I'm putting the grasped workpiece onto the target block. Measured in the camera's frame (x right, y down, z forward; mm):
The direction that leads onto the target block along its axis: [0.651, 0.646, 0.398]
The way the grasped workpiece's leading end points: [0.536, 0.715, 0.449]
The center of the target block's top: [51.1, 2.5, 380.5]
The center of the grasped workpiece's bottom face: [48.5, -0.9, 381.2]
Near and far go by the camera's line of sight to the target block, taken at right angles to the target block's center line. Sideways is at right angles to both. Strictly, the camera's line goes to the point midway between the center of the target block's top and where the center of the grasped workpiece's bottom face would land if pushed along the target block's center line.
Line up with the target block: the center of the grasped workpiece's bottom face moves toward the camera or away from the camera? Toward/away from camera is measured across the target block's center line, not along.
Toward
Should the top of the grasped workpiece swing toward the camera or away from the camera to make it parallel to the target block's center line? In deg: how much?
3° away
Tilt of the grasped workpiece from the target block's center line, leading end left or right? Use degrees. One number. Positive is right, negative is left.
-8
